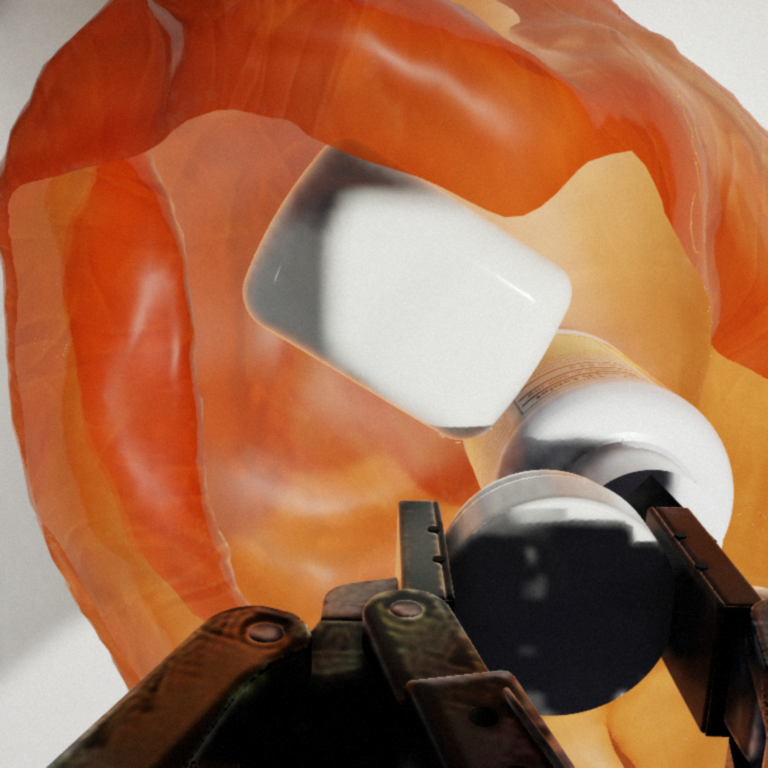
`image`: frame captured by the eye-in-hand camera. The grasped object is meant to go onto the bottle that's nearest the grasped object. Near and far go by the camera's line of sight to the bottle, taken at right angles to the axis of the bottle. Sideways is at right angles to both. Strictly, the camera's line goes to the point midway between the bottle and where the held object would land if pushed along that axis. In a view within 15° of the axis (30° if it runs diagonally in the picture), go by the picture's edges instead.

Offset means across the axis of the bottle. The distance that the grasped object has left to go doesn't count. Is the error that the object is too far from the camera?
No
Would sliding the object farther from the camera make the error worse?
No
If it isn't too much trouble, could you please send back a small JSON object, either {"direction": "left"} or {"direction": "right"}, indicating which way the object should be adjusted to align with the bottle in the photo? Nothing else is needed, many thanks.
{"direction": "right"}
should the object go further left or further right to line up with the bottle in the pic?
further right
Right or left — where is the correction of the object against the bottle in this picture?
Right
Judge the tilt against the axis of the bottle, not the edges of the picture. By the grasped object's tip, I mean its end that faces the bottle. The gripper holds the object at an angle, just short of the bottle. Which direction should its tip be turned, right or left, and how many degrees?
Left, 2 degrees
